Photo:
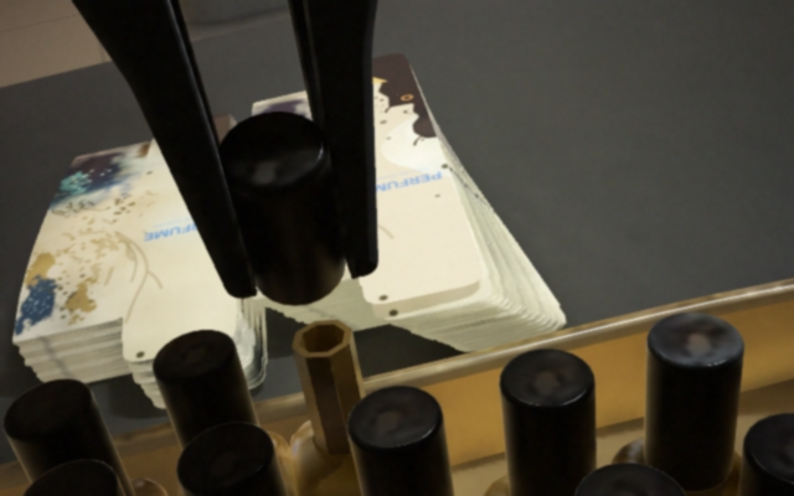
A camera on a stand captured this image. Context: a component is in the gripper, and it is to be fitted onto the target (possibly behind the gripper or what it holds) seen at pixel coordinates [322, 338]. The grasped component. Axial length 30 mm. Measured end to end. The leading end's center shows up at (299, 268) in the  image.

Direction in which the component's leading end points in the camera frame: [0.04, 0.59, 0.81]
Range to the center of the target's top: 16.7 cm
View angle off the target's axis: 53°
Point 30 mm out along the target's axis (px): (290, 201)
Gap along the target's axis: 23 mm
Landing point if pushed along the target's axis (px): (323, 371)
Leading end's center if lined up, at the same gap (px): (299, 237)
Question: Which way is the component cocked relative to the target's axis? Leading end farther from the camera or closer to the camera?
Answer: Farther
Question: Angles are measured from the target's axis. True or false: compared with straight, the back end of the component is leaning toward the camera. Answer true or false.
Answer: true
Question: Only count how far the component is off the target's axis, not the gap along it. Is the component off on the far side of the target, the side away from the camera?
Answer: No
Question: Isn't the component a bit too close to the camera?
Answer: Yes
